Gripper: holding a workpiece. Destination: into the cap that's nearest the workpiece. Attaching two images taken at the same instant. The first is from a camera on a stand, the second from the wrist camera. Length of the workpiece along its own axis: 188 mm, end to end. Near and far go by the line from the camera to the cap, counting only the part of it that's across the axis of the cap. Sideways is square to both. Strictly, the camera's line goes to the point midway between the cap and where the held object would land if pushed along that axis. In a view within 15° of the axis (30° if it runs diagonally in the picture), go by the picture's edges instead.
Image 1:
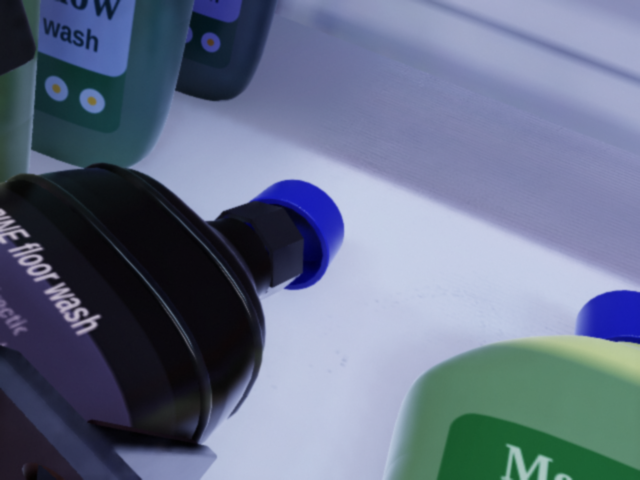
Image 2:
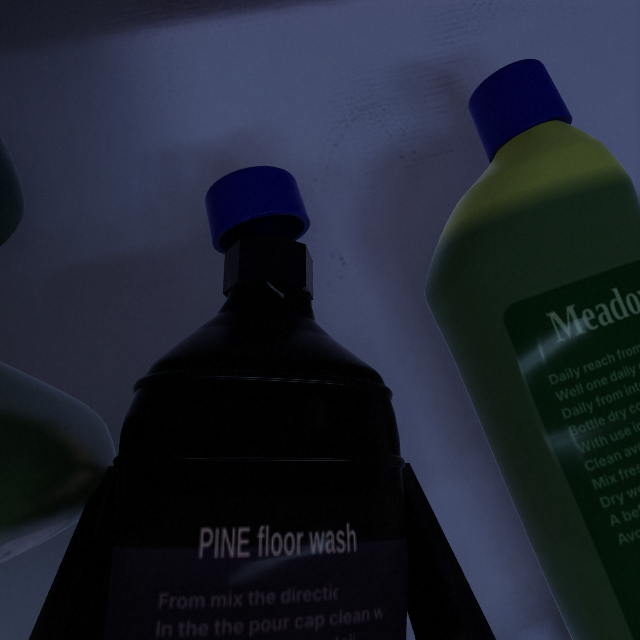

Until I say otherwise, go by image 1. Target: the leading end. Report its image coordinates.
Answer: (268, 245)

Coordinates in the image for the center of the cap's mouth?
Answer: (279, 245)

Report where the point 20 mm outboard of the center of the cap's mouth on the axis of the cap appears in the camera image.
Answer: (249, 278)

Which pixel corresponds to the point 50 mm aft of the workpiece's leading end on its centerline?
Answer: (133, 300)

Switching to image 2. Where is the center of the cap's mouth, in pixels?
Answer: (262, 235)

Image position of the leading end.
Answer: (269, 256)

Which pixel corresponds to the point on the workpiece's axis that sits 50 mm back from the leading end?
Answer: (265, 417)

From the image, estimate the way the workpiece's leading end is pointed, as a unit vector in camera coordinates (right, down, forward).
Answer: [-0.01, -0.94, 0.35]

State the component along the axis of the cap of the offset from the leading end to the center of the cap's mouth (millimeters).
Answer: 9.5 mm

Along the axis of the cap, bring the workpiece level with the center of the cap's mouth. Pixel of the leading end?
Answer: (262, 228)

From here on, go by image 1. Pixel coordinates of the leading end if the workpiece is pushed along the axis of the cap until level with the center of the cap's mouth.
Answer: (282, 230)

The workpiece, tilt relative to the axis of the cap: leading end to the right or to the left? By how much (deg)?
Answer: Right, 17°

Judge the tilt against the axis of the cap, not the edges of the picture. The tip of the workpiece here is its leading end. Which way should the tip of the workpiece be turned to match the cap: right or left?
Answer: Left

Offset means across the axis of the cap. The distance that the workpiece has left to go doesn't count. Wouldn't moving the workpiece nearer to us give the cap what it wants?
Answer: No

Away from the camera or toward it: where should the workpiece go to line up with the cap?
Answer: Away from it

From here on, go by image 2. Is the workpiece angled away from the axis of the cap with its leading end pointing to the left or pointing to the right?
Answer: Right

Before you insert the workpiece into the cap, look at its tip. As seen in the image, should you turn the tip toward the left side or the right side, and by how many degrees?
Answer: The left side, 15 degrees
